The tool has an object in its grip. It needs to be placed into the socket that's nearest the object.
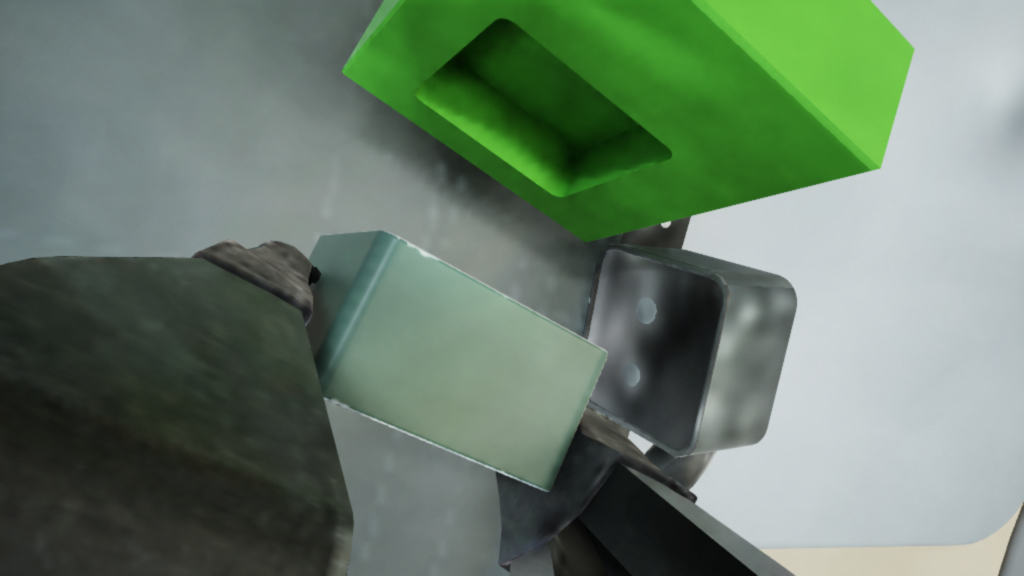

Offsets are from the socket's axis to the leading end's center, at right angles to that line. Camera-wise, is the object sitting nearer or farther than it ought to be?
nearer
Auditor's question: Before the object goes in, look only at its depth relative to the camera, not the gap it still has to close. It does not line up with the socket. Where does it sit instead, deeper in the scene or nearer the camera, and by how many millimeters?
Nearer the camera, 11.8 mm
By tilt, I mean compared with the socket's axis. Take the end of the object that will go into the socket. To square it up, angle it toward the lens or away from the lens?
Away from the lens
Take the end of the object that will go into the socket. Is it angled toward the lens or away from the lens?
Toward the lens
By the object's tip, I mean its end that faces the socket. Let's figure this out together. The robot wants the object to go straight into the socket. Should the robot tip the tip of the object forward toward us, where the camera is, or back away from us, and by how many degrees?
Back away from us, 9 degrees.
